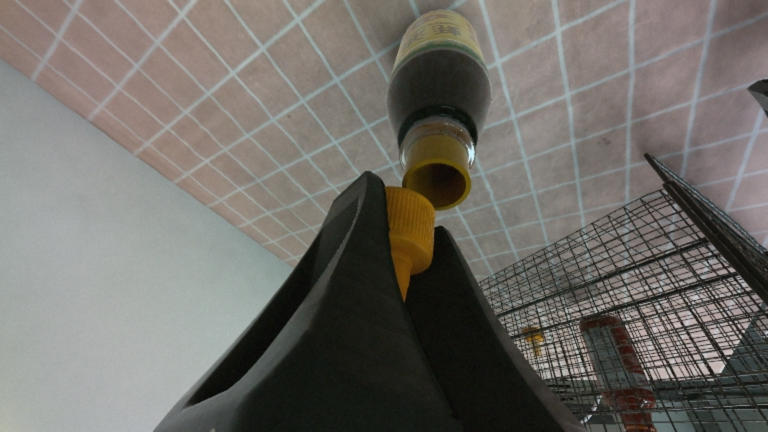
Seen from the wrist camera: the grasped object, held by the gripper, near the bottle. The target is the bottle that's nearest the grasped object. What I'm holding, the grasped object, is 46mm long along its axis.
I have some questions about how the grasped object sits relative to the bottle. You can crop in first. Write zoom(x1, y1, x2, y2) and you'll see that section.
zoom(260, 70, 500, 310)
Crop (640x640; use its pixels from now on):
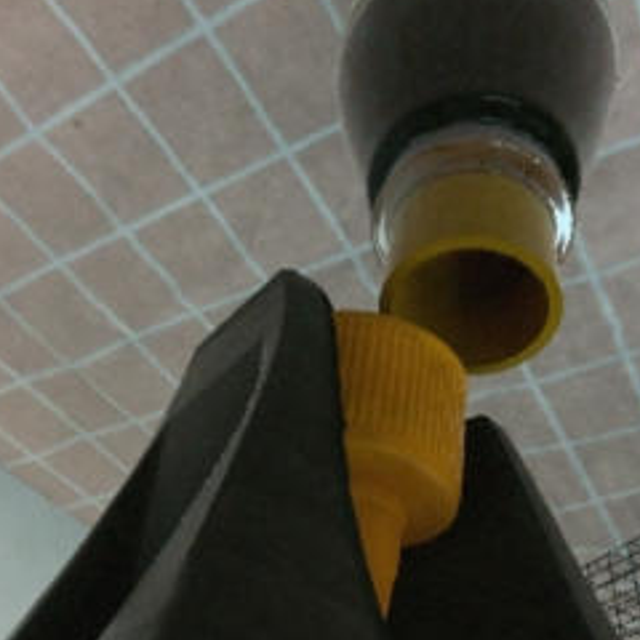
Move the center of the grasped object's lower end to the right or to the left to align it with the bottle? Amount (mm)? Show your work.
Leading end at (358, 382), bottle at (468, 312)
Gap along the axis ≈ 6.5 mm
Pushed straight on, it lands at (363, 351)
Its miss has a component of 101.4 px to the left
Scale that way ≈ 6.93 px/mm
Offset = 101.4 / 6.93 = 14.6 mm
=> right, 14.6 mm
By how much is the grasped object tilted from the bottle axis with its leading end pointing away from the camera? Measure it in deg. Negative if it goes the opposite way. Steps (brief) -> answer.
If it were straight, the grasped object would be seen about 47° from end-on
It's seen about 52° from end-on
Its rear end leans 52 - 47 = 5° further from the camera, so its leading end points nearer to the camera
=> -5
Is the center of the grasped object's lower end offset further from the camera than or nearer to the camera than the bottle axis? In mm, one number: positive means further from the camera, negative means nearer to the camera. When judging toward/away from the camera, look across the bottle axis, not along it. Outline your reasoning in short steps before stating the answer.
Leading end at (358, 382), bottle at (468, 312)
Gap along the axis ≈ 6.5 mm
Pushed straight on, it lands at (363, 351)
Its miss has a component of 47.3 px further from the camera
Scale that way ≈ 5.09 px/mm
Offset = 47.3 / 5.09 = 9.3 mm
=> 9.3
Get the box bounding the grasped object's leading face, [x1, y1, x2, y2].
[252, 307, 468, 442]
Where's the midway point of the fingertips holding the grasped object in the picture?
(348, 397)
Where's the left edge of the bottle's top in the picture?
(377, 305)
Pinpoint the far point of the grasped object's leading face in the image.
(359, 441)
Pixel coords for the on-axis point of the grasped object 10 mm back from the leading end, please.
(351, 440)
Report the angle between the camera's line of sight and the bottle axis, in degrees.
41°
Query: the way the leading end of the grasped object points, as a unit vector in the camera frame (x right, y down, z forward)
[0.13, -0.79, 0.60]
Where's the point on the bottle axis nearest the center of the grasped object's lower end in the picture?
(468, 344)
